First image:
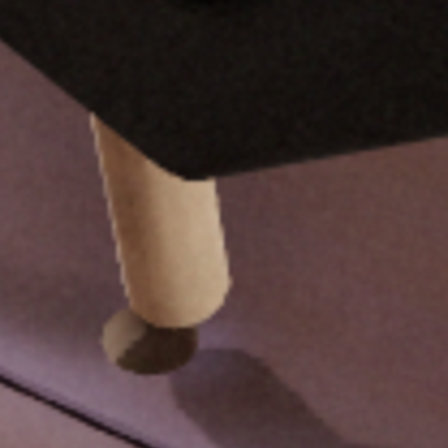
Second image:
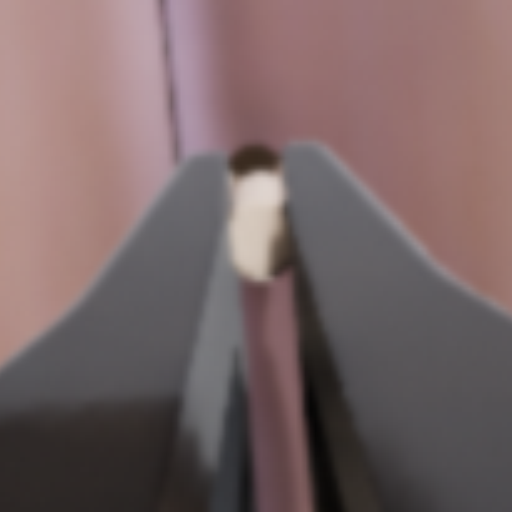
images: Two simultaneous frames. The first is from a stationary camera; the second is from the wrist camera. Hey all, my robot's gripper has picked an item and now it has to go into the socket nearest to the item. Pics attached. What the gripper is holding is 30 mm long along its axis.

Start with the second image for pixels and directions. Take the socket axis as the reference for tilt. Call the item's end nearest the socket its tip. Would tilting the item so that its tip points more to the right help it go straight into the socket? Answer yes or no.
no
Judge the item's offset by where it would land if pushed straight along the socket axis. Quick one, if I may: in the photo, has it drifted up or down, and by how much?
Down, 1.7 mm
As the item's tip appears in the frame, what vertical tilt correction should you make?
Tip tilted up
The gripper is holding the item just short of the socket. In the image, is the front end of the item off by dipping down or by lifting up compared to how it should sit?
down
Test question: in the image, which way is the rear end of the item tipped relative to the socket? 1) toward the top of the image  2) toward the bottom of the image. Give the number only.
1
